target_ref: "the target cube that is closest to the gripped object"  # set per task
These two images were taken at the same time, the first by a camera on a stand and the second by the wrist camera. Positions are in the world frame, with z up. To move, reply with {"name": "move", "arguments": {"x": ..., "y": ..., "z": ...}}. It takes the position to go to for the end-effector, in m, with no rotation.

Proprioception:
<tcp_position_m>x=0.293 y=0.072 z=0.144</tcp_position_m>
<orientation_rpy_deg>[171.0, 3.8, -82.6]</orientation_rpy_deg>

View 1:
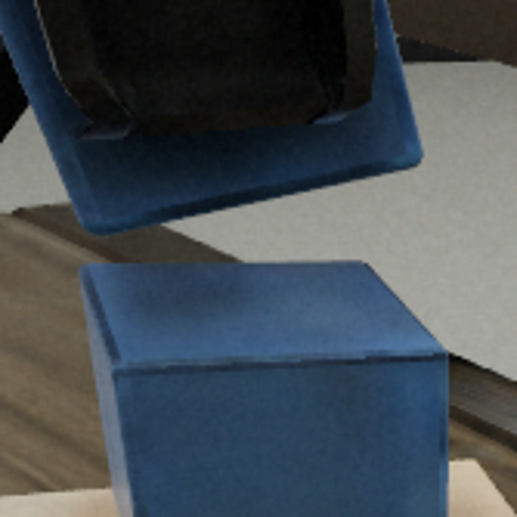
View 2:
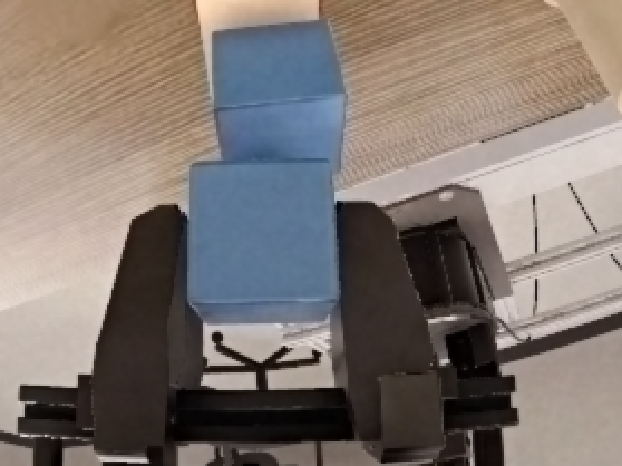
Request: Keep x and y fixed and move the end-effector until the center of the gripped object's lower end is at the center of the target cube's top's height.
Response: {"name": "move", "arguments": {"x": 0.293, "y": 0.072, "z": 0.133}}

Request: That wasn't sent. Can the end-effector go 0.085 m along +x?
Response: {"name": "move", "arguments": {"x": 0.378, "y": 0.072, "z": 0.144}}
